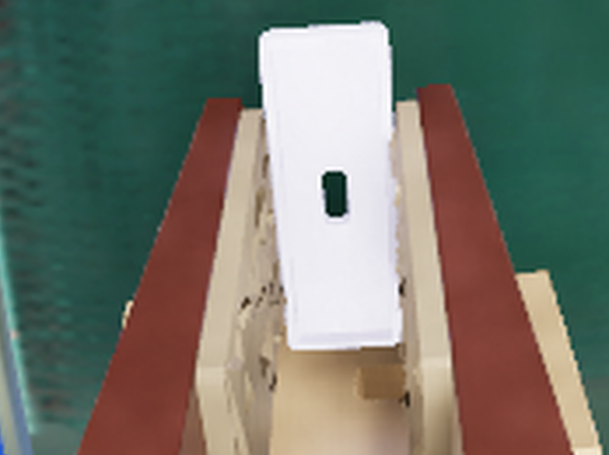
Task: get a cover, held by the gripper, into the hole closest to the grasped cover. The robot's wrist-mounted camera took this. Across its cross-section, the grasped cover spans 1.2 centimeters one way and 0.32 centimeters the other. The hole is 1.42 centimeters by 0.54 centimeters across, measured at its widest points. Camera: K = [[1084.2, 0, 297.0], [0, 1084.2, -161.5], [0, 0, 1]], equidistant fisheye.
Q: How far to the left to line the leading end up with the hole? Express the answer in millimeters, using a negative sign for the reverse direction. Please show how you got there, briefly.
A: Leading end at (346, 340), hole at (420, 378)
Gap along the axis ≈ 7.0 mm
Pushed straight in, it lands at (350, 385)
Its miss has a component of 70.7 px to the left
Scale that way ≈ 9.14 px/mm
Offset = 70.7 / 9.14 = 7.7 mm
=> -7.7
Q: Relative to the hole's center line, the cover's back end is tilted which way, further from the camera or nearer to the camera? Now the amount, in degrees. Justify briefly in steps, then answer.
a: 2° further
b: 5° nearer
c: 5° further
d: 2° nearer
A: If it were straight, the cover would be seen about 48° from end-on
It's seen about 53° from end-on
Its back end leans 53 - 48 = 5° further from the camera, so its leading end points nearer to the camera
=> c
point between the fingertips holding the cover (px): (336, 197)
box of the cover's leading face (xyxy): [289, 328, 403, 352]
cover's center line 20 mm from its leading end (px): (334, 180)
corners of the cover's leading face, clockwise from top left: (290, 334), (401, 328), (403, 345), (289, 352)
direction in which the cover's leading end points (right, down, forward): [0.08, 0.98, 0.19]
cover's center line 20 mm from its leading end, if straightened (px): (332, 189)
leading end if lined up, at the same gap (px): (418, 333)
